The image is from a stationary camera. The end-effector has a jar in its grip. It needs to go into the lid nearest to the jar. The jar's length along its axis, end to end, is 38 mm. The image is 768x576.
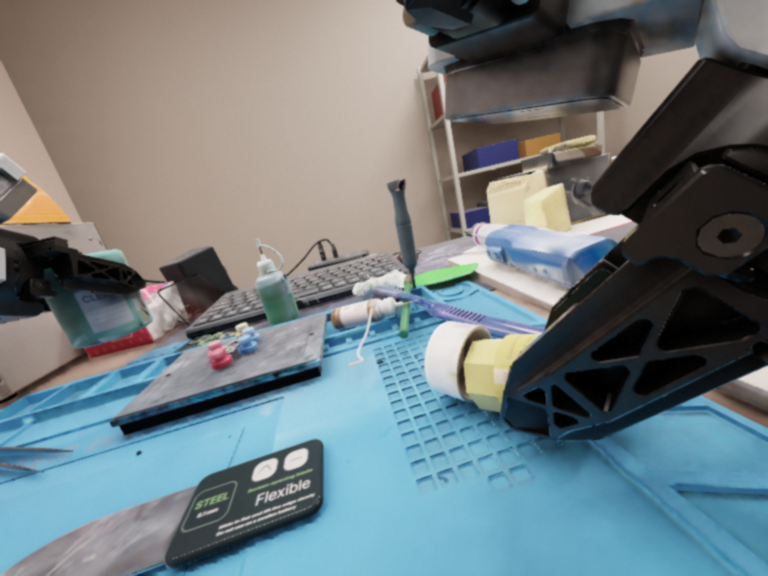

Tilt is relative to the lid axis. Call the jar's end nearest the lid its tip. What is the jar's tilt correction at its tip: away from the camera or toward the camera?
The tip needs 7° toward the camera.
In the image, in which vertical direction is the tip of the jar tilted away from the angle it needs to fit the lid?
Down
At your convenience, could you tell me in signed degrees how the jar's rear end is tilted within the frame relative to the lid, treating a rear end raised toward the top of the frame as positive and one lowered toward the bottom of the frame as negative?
+10°
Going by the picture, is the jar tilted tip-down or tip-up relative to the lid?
tip-down
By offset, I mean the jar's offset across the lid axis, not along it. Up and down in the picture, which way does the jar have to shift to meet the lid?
Up
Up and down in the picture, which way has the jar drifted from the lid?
Down
